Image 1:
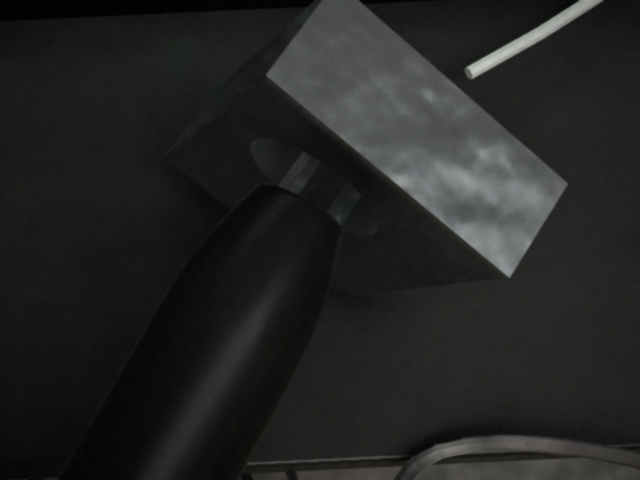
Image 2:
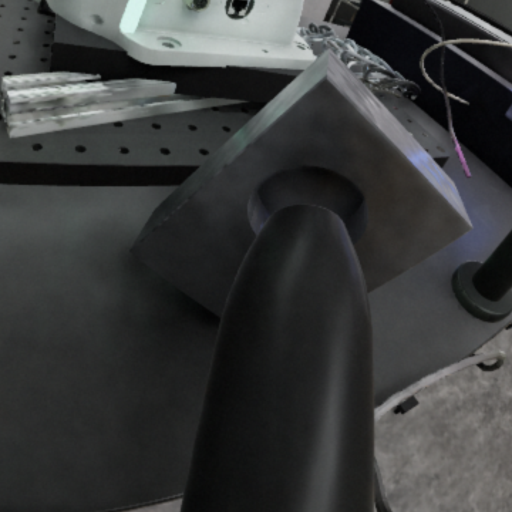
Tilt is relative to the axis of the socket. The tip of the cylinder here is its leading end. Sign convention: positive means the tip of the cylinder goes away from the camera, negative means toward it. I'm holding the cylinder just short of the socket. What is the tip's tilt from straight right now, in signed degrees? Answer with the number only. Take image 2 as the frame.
-9.8

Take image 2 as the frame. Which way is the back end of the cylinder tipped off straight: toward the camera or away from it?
The back end is tipped away from the camera.
